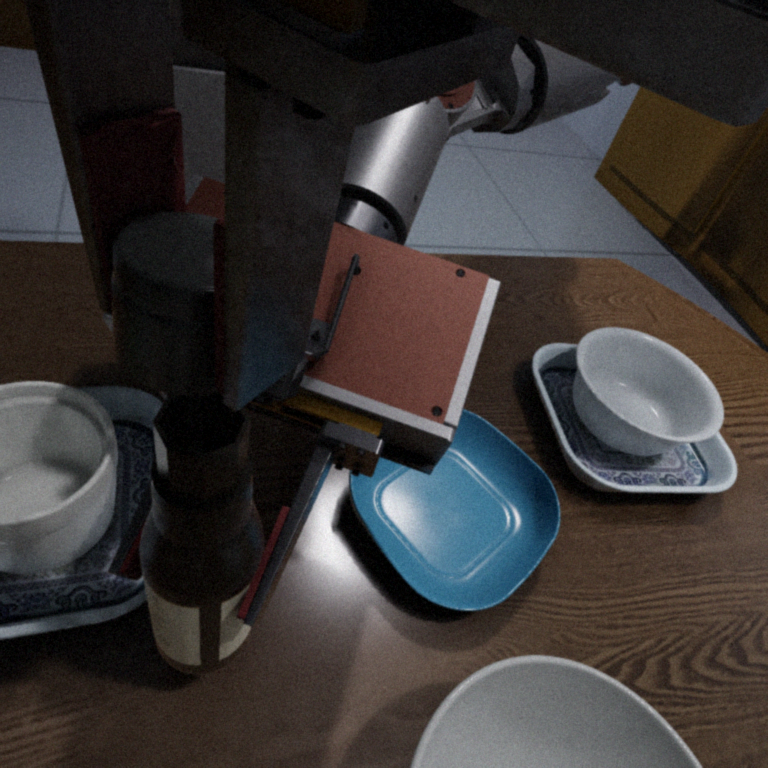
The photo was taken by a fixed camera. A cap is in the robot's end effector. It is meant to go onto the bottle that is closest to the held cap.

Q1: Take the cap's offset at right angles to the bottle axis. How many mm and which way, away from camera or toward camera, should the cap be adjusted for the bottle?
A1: 3.1 mm away from the camera.
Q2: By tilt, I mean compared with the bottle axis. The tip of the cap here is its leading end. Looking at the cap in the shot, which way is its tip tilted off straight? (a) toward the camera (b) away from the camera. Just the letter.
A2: a
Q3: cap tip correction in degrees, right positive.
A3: 5
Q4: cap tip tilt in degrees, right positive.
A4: -5
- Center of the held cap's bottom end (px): (187, 347)
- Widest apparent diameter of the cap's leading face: 142 px
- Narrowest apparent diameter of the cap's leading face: 88 px
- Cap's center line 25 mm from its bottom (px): (194, 254)
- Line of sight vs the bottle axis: 38 deg
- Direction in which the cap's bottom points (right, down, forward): [-0.28, 0.72, 0.64]
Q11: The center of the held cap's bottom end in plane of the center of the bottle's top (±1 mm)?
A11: No
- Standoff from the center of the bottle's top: 3.13 cm
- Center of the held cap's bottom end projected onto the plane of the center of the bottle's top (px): (190, 429)
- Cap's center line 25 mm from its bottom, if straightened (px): (184, 259)
